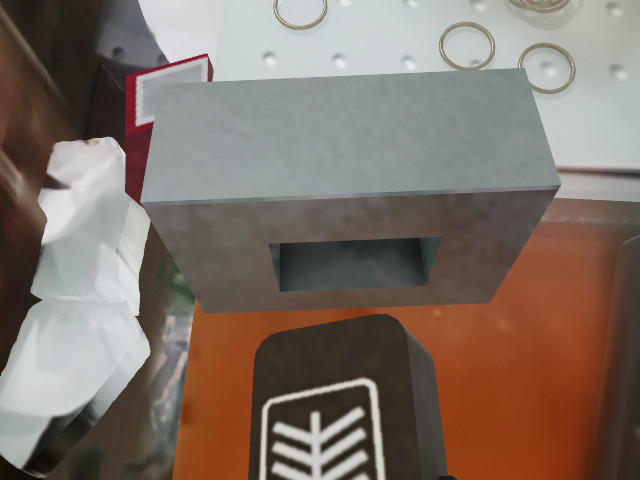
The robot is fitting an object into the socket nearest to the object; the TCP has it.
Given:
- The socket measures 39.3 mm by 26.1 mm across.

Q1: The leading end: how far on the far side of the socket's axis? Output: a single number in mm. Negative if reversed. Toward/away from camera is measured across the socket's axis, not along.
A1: -0.2
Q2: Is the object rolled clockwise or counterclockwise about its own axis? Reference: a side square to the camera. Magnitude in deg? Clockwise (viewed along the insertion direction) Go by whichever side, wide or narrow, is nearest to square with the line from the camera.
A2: counterclockwise, 21°
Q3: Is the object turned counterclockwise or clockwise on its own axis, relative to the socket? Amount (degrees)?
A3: counterclockwise, 23°
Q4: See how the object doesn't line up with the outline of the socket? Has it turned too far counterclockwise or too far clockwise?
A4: counterclockwise
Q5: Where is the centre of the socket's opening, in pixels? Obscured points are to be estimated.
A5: (353, 266)
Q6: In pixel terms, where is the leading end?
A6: (344, 337)
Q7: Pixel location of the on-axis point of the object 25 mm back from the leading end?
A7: (350, 453)
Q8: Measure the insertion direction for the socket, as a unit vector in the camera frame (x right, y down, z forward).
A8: [-0.03, -0.86, 0.50]
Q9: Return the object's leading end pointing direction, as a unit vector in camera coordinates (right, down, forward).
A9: [-0.03, -0.88, 0.48]
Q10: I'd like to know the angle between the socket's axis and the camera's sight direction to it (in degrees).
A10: 63°
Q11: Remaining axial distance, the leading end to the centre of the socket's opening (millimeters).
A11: 18.2 mm
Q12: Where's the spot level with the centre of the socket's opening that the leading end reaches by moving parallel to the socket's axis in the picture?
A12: (340, 266)
